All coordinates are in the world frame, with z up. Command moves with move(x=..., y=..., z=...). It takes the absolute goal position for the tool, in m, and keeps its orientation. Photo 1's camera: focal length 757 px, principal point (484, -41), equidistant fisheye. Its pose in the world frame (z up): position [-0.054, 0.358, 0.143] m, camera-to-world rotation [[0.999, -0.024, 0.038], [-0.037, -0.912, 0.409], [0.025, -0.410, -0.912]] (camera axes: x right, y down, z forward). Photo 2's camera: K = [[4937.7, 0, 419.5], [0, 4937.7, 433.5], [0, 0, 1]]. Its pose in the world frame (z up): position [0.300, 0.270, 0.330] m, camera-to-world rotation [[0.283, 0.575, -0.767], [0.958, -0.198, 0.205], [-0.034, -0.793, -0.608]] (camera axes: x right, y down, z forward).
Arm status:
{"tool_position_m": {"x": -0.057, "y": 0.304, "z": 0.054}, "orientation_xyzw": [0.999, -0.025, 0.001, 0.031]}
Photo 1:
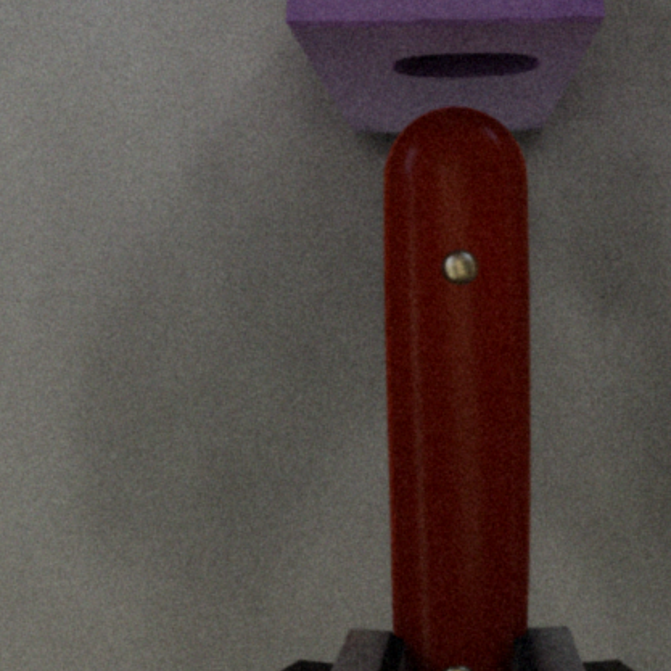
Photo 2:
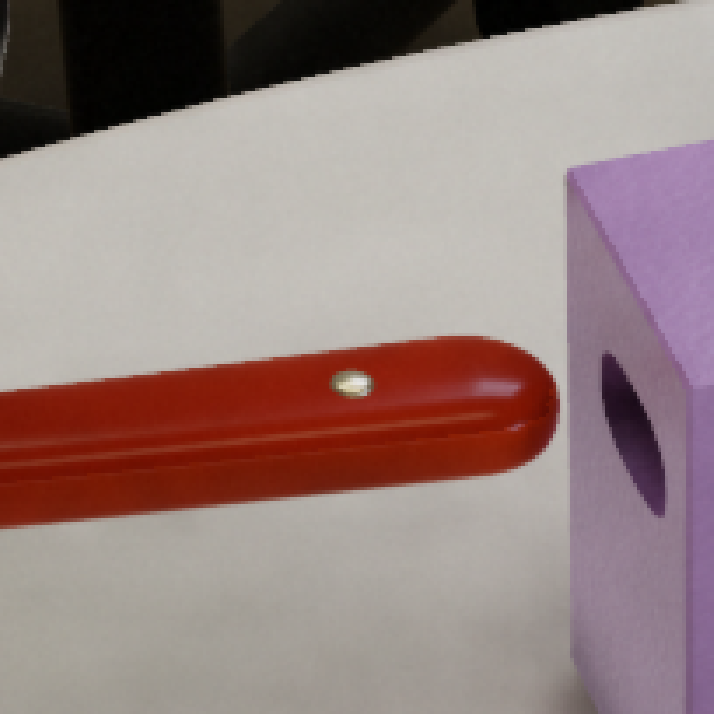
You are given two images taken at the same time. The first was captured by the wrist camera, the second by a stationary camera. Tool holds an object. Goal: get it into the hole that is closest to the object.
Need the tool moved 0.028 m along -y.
move(x=-0.057, y=0.276, z=0.054)
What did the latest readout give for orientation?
[0.999, -0.025, 0.001, 0.031]
